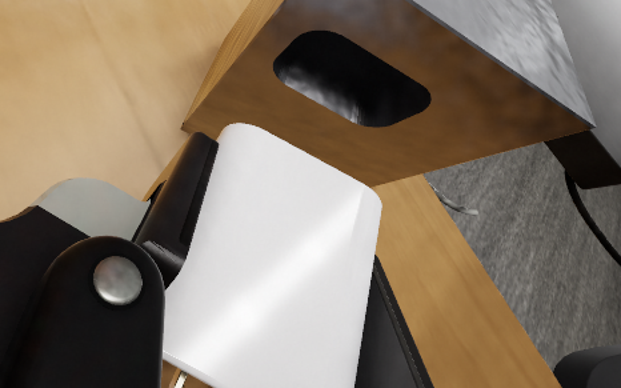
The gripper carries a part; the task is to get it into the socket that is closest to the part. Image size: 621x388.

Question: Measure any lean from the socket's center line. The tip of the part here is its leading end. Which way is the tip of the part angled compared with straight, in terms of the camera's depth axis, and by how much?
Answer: Away from the camera, 7°
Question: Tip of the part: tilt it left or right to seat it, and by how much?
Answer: Left by 6°
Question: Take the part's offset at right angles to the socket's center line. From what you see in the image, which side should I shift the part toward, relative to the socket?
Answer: The right
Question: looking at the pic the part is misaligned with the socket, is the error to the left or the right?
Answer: to the left
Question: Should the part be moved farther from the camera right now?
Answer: No
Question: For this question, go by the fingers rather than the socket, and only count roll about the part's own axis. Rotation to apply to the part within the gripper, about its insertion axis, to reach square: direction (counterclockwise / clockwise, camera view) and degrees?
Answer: clockwise, 12°
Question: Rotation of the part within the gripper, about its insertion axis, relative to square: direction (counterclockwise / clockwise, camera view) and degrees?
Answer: counterclockwise, 12°
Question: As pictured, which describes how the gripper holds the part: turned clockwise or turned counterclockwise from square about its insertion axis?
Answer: It's held turned counterclockwise from square.
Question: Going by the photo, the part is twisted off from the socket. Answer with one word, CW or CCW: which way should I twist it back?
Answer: CW
